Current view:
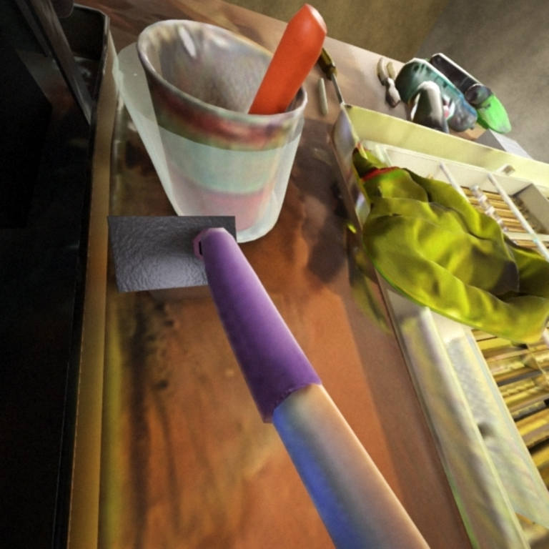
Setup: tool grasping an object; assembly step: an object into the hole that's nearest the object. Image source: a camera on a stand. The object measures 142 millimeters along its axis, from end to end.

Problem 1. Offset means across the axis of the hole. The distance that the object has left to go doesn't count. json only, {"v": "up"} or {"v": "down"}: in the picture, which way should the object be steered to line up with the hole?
{"v": "down"}
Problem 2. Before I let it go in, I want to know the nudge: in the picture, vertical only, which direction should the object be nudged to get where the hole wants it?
Down
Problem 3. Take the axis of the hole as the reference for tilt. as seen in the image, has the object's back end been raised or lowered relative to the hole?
it's been lowered.
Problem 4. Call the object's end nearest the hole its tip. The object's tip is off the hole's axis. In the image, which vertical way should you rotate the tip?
Down
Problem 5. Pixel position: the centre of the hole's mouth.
[210, 246]
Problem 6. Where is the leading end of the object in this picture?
[217, 243]
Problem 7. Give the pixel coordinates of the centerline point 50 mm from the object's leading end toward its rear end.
[253, 333]
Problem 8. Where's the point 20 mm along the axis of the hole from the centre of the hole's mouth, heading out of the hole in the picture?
[208, 244]
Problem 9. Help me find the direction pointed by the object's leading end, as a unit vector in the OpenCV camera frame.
[-0.36, -0.47, 0.81]
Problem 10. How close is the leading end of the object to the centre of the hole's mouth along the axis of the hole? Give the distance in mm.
Unclear when looking along the axis: roughly 0 to 9 mm. A side view would help.
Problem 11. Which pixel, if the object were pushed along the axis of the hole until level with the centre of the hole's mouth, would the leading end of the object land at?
[217, 243]
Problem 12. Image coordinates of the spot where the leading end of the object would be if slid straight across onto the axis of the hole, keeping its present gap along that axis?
[210, 246]
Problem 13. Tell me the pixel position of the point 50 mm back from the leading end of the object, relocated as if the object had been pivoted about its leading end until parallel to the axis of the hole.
[212, 228]
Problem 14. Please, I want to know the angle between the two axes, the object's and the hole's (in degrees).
23 degrees
